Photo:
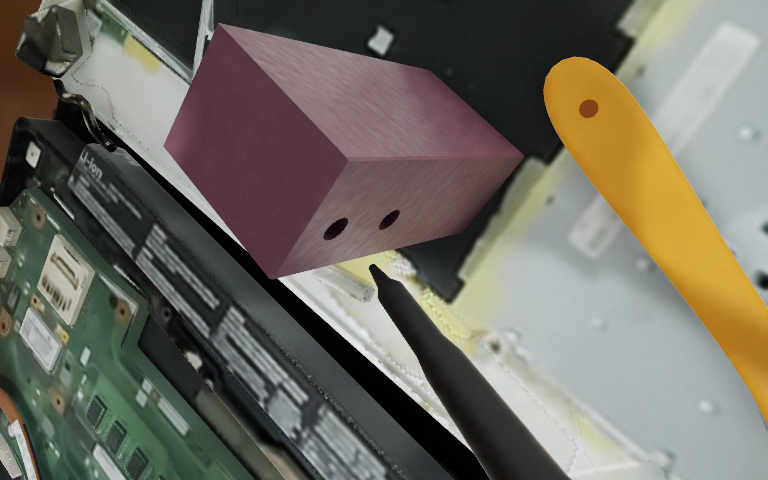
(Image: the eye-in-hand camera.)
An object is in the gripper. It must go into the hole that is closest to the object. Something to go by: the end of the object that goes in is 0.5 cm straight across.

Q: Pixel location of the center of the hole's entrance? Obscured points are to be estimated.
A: (335, 229)
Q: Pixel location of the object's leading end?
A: (372, 267)
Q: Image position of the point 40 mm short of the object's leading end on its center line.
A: (511, 455)
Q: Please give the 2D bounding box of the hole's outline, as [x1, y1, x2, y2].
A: [323, 217, 348, 240]
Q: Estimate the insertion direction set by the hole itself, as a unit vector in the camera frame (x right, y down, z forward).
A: [-0.64, -0.69, 0.33]
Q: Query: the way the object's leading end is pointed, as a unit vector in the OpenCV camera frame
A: [-0.45, -0.56, 0.70]
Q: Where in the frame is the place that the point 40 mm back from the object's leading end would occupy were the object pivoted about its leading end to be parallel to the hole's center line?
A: (540, 456)
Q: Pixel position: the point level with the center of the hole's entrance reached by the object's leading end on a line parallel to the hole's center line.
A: (333, 223)
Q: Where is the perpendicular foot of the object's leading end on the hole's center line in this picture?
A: (373, 271)
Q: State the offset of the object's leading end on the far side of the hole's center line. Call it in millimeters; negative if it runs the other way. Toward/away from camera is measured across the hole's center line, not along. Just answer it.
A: -3
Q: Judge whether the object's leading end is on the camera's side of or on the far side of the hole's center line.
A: camera's side
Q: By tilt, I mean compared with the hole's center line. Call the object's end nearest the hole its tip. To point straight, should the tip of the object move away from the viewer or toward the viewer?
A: toward
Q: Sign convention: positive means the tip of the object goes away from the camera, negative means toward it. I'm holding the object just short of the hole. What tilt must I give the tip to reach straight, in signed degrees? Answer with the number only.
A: -25
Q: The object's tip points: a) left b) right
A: b
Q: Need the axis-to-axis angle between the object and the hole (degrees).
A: 25°
